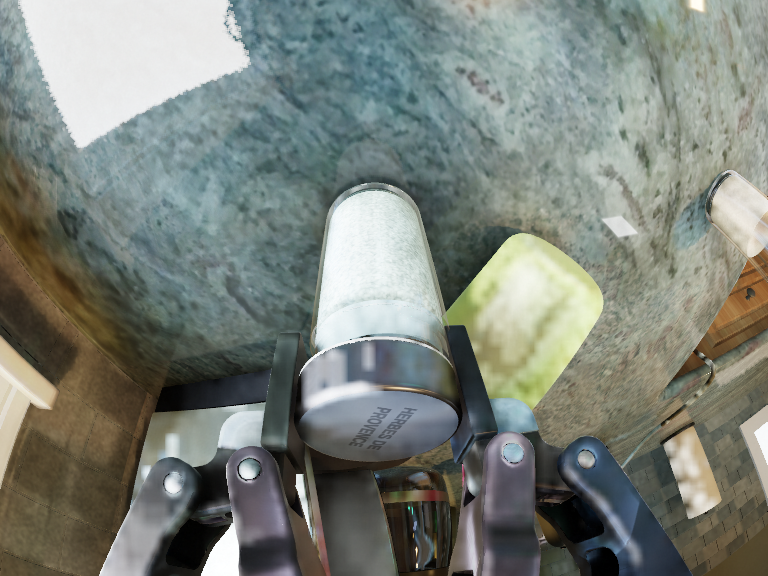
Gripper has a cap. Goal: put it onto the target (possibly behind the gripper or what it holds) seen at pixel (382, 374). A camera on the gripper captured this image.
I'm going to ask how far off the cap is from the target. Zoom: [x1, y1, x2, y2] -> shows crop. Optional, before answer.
[240, 270, 500, 530]
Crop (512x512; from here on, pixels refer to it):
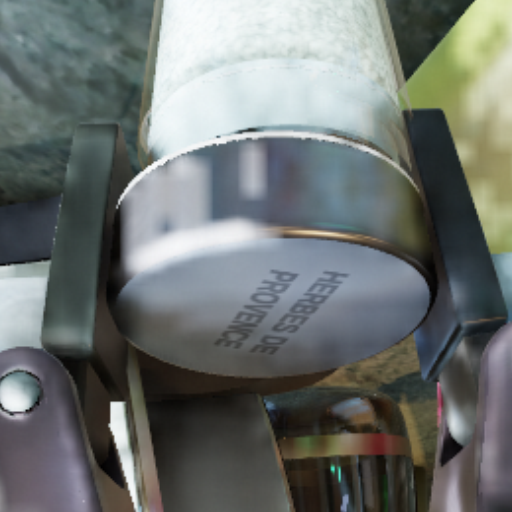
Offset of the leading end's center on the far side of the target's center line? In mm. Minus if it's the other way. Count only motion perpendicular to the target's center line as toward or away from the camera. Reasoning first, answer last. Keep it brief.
Leading end at (269, 232), target at (280, 206)
Gap along the axis ≈ 4.3 mm
Pushed straight on, it lands at (267, 207)
Its miss has a component of 0.6 px further from the camera
Scale that way ≈ 3.53 px/mm
Offset = 0.6 / 3.53 = 0.2 mm
Answer: 0.2
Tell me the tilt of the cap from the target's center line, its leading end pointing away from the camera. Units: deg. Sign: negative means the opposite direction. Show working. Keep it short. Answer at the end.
If it were straight, the cap would be seen about 60° from end-on
It's seen about 57° from end-on
Its tail end leans 60 - 57 = 3° nearer to the camera, so its leading end points further from the camera
Answer: 3
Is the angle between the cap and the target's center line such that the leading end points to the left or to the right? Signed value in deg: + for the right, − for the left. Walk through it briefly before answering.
Leading end at (269, 232)
10 mm back along its center line: (271, 292)
If it were straight, that would be at (272, 294)
The difference has a component of 0.4 px to the left
At about 7.37 px/mm, that's 0.4 / 7.37 = 0.1 mm
Its tail end leans asin(0.1 / 10) = 1° that way, so its leading end points to the right
Answer: 1
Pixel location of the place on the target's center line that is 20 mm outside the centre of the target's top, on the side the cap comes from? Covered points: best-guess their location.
(289, 331)
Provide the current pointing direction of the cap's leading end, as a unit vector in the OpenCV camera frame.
[-0.05, -0.63, 0.77]
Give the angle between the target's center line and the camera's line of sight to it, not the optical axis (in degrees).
58
